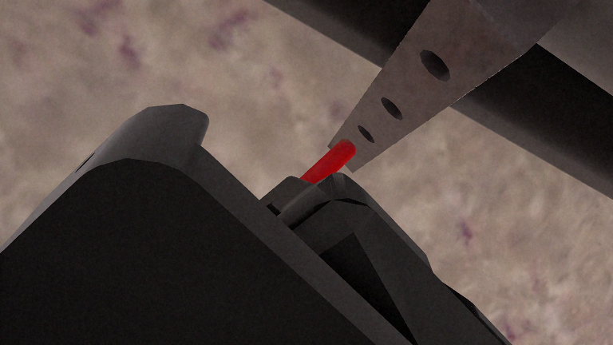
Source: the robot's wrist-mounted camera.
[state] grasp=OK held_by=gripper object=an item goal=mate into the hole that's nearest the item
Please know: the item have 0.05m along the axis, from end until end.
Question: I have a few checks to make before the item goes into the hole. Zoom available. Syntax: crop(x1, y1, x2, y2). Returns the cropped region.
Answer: crop(270, 60, 440, 230)
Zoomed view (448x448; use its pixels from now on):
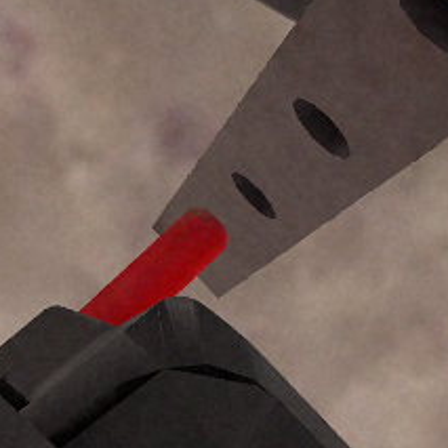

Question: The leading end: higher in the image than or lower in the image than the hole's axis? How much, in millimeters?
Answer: 0 mm

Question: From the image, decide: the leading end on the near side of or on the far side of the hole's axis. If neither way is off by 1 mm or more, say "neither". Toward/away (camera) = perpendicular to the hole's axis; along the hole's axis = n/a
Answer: Near side

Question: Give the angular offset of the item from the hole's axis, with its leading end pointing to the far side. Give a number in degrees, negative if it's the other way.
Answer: 1

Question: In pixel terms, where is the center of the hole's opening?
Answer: (321, 128)

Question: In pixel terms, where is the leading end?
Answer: (217, 220)

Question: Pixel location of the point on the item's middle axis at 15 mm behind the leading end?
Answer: (119, 310)

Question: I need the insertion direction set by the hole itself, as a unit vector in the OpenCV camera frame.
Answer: [0.73, -0.67, 0.13]

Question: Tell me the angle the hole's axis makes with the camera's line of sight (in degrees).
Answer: 71°

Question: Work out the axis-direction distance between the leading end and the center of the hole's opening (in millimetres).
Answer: 17 mm

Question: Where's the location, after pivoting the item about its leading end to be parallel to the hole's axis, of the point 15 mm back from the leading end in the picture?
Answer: (119, 310)

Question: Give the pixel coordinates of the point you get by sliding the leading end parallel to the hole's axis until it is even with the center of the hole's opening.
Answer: (323, 122)

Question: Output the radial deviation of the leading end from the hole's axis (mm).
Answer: 2 mm
